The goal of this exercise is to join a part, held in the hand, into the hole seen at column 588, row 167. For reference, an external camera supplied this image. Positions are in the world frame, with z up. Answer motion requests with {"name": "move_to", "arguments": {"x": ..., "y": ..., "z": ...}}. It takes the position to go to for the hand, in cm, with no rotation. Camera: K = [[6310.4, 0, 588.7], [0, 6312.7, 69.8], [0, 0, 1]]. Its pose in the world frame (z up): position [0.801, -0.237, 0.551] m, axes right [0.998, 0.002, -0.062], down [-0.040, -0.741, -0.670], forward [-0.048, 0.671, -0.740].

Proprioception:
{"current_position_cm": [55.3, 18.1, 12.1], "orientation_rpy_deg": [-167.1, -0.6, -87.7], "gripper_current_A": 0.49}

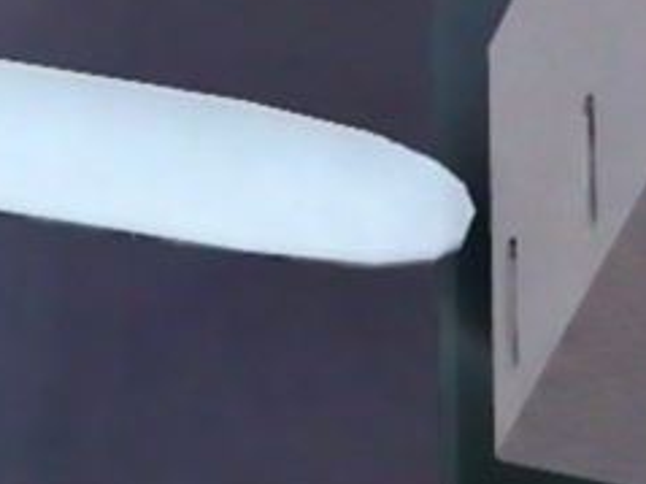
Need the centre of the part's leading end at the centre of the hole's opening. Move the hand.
{"name": "move_to", "arguments": {"x": 56.5, "y": 19.2, "z": 11.6}}
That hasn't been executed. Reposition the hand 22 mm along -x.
{"name": "move_to", "arguments": {"x": 53.1, "y": 18.1, "z": 12.1}}
